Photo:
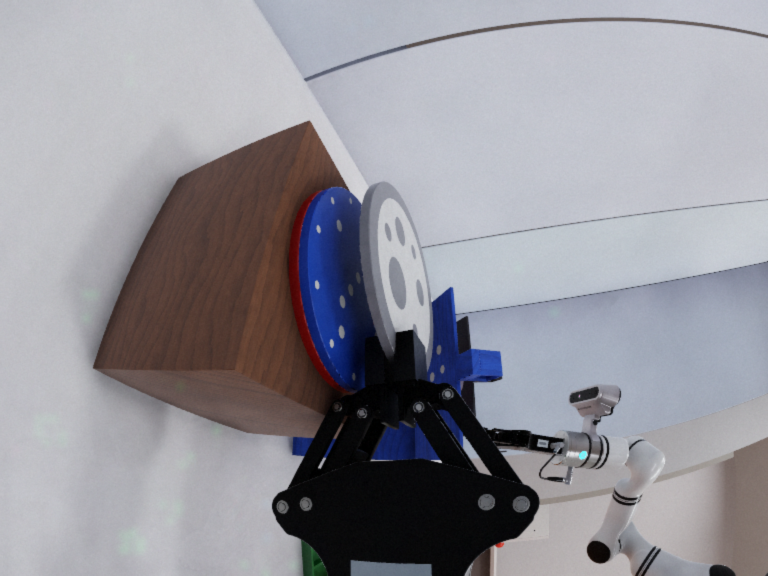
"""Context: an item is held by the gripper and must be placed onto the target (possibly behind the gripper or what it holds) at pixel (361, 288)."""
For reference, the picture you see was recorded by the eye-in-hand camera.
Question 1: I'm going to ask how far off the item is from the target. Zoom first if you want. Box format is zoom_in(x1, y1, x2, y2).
zoom_in(150, 90, 510, 450)
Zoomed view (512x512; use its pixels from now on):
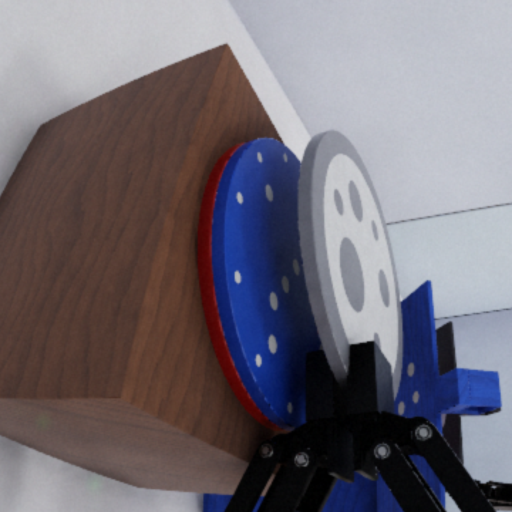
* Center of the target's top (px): (300,282)
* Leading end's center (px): (356,271)
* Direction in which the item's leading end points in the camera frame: [-0.93, 0.17, 0.32]
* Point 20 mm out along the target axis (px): (361,272)
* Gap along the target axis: 15.5 mm
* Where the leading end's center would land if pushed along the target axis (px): (312,278)
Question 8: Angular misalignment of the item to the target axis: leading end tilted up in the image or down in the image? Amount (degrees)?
Down, 1°
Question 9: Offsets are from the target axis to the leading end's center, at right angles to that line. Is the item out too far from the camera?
Yes
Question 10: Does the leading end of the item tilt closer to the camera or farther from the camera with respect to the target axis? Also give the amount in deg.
Farther, 1°
